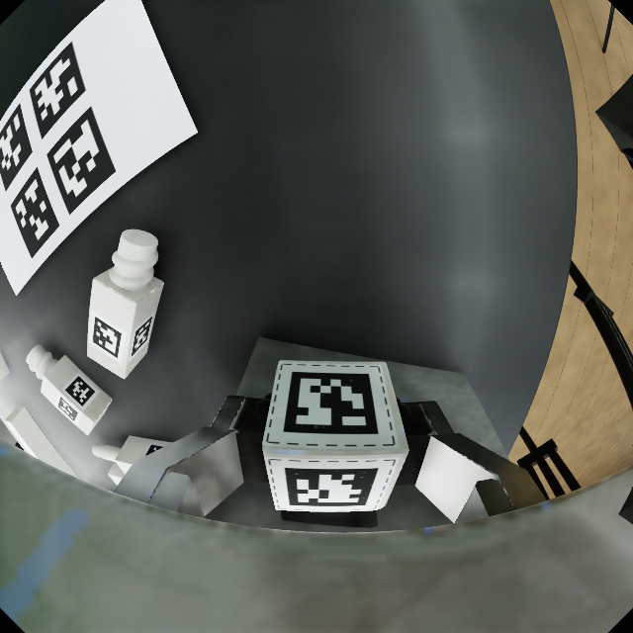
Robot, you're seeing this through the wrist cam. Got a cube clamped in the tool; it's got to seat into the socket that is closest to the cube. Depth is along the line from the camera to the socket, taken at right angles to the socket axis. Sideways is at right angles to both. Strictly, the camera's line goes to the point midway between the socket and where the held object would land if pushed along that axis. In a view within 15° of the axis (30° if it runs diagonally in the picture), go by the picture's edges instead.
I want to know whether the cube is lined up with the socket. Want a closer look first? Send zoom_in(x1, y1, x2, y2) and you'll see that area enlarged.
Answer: zoom_in(180, 380, 420, 620)
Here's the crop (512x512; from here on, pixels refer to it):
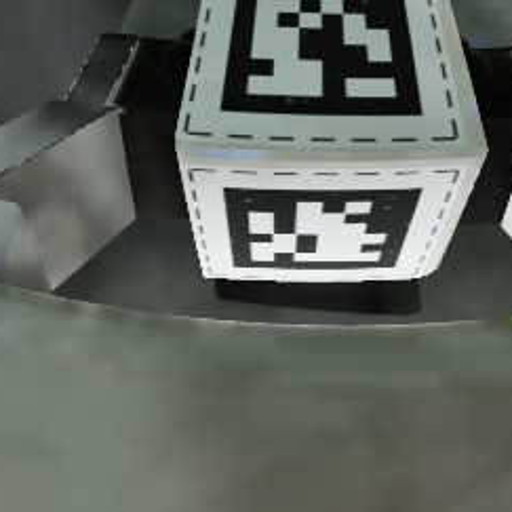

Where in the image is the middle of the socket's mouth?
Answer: (321, 223)

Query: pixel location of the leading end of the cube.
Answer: (317, 187)

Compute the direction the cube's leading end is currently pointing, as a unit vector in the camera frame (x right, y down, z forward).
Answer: [-0.02, 0.87, 0.49]

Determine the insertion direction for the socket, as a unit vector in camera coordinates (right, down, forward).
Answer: [-0.20, 0.87, 0.45]

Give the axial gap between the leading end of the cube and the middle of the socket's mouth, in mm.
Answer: 15.2 mm

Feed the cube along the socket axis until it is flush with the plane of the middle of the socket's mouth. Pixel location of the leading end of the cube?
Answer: (295, 237)

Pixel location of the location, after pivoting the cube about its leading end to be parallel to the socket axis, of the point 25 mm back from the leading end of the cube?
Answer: (366, 67)

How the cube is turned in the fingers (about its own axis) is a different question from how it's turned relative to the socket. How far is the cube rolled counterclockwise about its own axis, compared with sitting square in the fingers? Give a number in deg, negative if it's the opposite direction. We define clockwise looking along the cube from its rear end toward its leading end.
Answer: 1

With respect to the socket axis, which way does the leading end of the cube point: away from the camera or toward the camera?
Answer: Away

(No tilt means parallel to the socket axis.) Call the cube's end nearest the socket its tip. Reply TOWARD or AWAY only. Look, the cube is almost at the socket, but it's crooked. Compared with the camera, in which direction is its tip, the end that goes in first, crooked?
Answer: AWAY

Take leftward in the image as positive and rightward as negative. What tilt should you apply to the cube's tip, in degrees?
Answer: 9°

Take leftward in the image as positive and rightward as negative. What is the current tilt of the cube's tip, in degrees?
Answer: -9°

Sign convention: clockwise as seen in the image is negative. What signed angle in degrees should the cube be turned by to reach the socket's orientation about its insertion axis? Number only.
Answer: -2

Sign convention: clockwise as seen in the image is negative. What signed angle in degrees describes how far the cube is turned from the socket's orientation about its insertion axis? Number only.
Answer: 2

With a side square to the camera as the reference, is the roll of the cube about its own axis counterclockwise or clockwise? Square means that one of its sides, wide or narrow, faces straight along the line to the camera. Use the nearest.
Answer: Counterclockwise

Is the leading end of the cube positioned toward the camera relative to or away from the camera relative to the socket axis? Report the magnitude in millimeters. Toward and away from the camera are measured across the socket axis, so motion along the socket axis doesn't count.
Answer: Toward, 4.5 mm

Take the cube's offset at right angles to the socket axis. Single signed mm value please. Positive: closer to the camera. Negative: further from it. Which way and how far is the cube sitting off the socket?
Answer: 4.5
